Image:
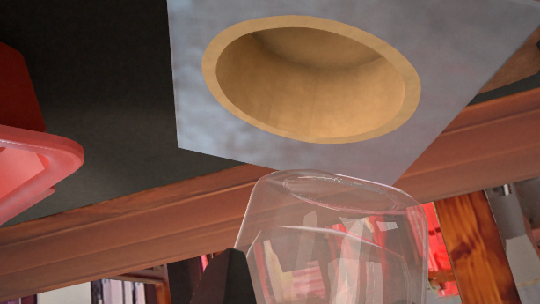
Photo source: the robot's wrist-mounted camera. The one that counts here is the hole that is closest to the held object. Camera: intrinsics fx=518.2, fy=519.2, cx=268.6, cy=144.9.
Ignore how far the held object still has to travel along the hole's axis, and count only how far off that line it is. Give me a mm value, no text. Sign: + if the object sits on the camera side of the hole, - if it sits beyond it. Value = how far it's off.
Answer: -1.7

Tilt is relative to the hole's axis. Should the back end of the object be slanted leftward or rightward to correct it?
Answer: It should be slanted rightward.

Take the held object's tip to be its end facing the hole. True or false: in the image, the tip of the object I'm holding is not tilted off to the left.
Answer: True

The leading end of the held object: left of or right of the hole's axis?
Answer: Right

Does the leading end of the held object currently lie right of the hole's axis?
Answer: Yes

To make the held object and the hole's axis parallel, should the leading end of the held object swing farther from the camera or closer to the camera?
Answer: Farther

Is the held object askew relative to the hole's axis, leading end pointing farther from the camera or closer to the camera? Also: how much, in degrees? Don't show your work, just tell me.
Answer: Closer, 8 degrees
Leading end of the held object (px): (340, 192)
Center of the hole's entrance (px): (307, 90)
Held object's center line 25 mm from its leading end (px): (323, 287)
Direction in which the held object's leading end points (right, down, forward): [0.21, -0.92, 0.32]

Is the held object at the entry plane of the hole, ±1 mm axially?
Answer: No
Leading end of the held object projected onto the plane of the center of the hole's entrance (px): (353, 100)
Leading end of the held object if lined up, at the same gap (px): (291, 182)
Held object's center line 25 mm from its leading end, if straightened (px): (328, 285)
